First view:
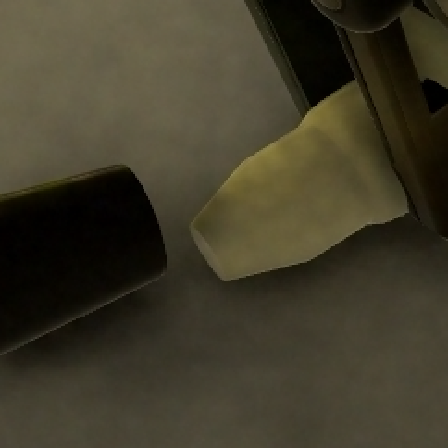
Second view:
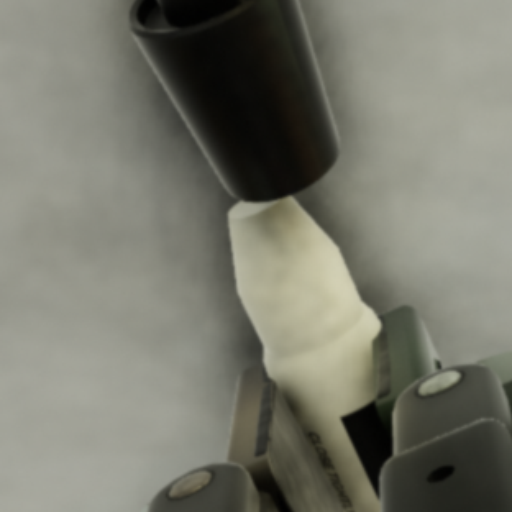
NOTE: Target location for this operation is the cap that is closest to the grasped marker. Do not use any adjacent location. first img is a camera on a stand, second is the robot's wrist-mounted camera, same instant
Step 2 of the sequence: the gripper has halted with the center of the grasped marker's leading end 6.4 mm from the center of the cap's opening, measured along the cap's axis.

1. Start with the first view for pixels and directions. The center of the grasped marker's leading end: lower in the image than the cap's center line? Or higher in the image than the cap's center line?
Lower
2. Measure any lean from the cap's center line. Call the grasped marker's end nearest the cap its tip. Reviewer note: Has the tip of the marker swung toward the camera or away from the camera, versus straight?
The tip has swung 8° away from the camera.
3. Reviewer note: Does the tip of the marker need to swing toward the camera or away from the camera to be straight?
The tip needs to swing 8° toward the camera.
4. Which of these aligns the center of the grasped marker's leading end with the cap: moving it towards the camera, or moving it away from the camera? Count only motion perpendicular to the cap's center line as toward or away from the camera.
Away
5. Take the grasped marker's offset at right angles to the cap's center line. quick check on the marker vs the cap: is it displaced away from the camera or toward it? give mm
toward the camera, 1.3 mm
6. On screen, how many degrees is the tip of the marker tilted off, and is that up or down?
11°, down
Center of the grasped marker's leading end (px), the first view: (207, 252)
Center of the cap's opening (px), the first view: (137, 220)
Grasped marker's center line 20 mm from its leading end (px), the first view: (342, 168)
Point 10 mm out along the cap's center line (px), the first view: (210, 193)
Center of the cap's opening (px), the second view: (281, 162)
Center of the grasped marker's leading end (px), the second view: (256, 202)
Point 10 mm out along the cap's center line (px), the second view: (310, 227)
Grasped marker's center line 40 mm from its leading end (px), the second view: (371, 450)
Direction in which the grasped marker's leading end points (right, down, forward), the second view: [-0.36, -0.80, -0.48]
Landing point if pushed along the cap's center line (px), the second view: (237, 161)
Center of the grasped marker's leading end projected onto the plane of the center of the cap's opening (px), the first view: (160, 271)
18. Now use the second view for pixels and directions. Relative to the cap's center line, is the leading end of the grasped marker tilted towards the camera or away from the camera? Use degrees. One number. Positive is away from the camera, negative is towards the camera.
13
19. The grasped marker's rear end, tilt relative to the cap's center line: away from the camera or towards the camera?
Towards
